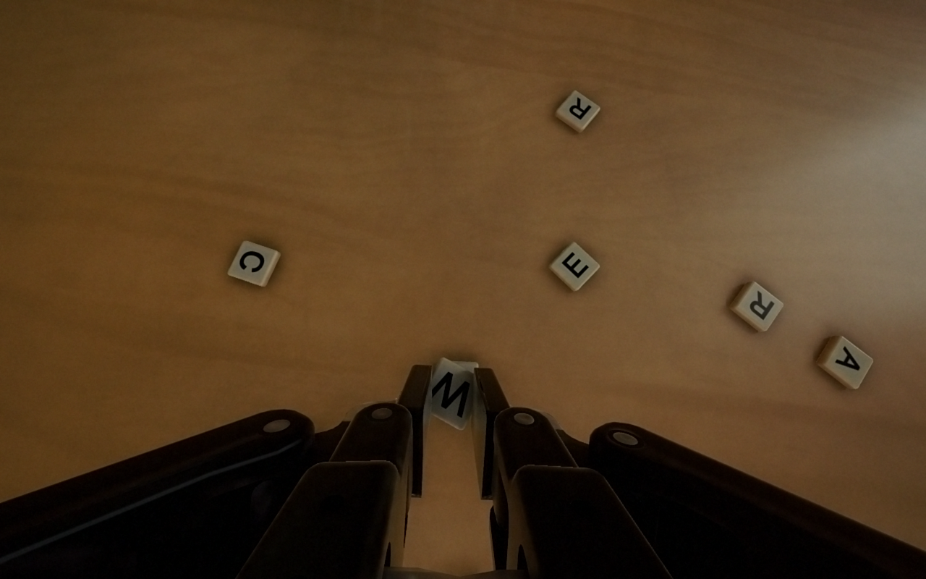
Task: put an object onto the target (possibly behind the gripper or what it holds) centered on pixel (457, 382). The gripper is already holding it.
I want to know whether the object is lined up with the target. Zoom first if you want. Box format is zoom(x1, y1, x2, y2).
zoom(370, 320, 500, 450)
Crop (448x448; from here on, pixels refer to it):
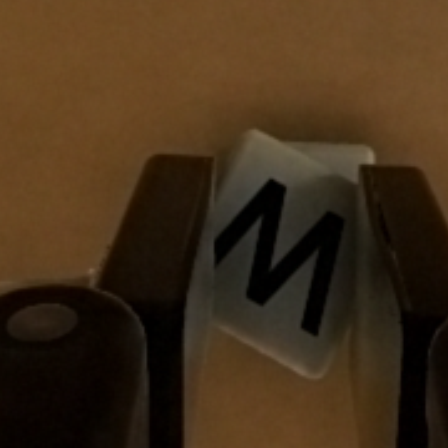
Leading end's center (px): x=282, y=248
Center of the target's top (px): x=303, y=215
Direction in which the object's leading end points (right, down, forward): [-0.05, 0.21, 0.98]
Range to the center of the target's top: 14.7 cm
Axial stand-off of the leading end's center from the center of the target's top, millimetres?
Can't tell exactly from nearly end-on: roughly 29 to 44 mm. A side view would help.
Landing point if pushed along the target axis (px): x=284, y=218
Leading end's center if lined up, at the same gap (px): x=306, y=244
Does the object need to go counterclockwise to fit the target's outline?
Yes
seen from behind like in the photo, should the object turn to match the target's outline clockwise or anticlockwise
anticlockwise
